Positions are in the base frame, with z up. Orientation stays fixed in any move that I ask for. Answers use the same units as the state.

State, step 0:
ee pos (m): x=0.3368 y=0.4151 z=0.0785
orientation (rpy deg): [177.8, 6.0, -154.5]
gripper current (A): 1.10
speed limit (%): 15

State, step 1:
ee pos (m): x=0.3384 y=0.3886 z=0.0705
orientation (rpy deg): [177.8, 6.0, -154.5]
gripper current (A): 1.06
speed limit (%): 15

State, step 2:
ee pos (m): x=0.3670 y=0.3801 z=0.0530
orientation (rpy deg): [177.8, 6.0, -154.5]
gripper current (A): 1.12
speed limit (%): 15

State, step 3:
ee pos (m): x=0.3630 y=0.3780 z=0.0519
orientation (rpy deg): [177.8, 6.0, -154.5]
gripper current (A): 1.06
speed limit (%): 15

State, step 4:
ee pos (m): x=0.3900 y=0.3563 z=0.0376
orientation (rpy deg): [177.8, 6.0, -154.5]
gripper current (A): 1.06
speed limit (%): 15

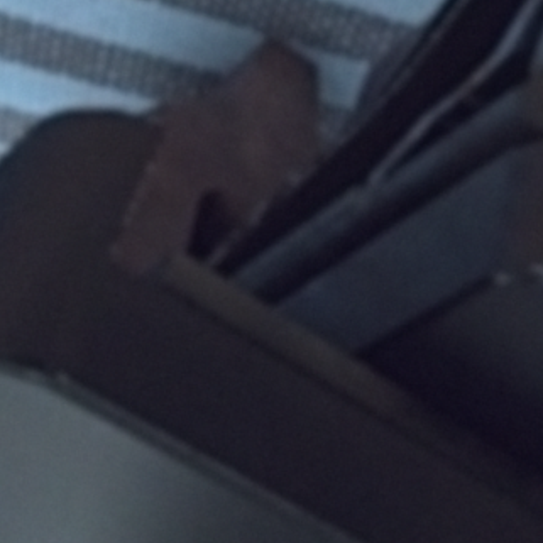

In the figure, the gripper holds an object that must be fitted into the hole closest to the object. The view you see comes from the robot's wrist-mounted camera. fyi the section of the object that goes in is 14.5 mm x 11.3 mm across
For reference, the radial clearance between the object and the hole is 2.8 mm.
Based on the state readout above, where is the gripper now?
x=0.3900 y=0.3563 z=0.0376

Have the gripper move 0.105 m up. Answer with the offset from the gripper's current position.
x=0.0000 y=0.0000 z=0.1050

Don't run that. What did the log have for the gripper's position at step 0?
x=0.3368 y=0.4151 z=0.0785
